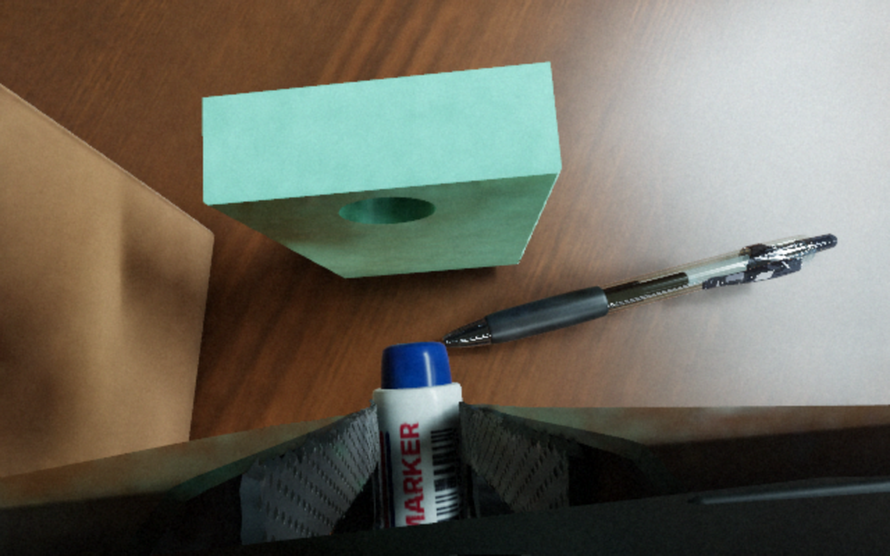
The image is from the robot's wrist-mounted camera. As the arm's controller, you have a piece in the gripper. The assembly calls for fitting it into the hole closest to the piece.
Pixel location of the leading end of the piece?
(413, 343)
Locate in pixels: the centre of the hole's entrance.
(388, 211)
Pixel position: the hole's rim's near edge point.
(386, 197)
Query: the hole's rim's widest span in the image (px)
98
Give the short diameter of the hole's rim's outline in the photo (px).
27
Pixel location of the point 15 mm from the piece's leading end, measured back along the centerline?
(419, 426)
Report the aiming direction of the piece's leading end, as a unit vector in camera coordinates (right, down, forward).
[-0.08, -0.99, 0.15]
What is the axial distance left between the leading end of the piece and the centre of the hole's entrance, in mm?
25.8
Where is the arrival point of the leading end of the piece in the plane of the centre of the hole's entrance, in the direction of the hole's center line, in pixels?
(404, 207)
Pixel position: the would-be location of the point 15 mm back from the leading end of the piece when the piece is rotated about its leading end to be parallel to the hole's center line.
(418, 426)
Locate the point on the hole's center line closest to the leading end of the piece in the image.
(395, 344)
